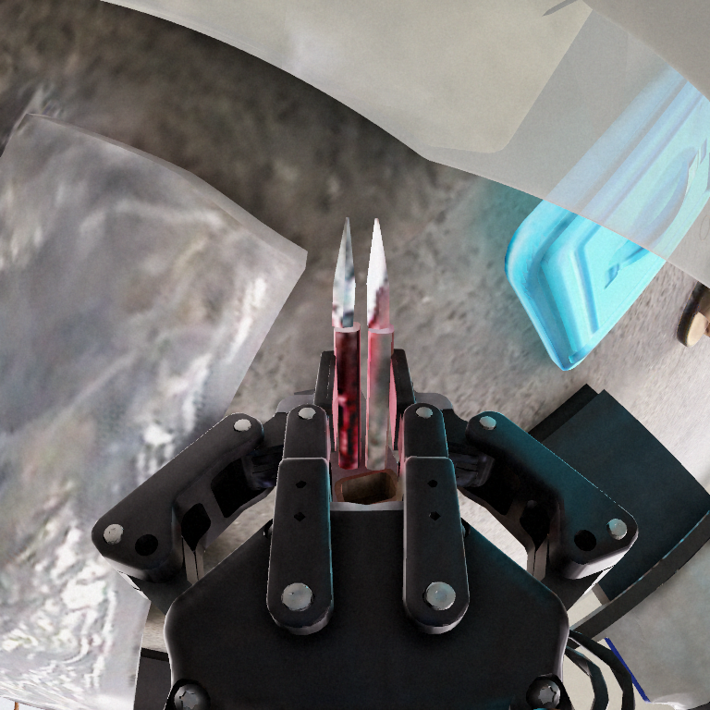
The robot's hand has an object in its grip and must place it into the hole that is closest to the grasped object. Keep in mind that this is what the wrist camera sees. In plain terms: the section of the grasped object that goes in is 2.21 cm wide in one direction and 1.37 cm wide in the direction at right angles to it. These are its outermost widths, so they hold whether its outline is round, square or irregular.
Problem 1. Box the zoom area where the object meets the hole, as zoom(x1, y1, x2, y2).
zoom(250, 290, 500, 540)
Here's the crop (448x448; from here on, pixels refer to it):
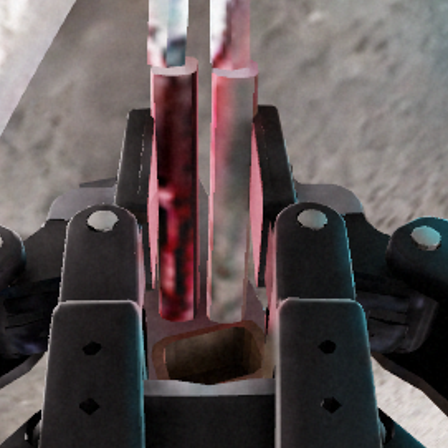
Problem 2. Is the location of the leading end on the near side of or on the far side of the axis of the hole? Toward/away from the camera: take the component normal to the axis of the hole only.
Far side
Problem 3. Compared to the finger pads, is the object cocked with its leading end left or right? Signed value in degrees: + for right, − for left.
0
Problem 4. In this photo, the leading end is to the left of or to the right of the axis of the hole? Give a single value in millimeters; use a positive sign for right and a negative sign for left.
-2.8
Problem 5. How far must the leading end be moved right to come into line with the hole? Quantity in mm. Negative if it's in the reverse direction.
2.8
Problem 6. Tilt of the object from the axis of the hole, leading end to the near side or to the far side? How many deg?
Near side, 12 degrees
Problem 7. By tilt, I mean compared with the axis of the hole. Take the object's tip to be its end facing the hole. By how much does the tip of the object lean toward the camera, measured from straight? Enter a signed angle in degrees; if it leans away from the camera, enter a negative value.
12°
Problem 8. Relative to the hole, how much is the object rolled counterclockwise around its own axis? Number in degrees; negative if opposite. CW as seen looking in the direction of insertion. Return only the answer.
-18
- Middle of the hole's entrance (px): [212, 357]
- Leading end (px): [202, 306]
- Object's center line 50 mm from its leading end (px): [205, 125]
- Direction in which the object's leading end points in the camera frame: [0.00, 0.93, 0.37]
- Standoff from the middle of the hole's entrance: 3.0 mm
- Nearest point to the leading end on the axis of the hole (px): [212, 350]
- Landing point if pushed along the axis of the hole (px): [202, 313]
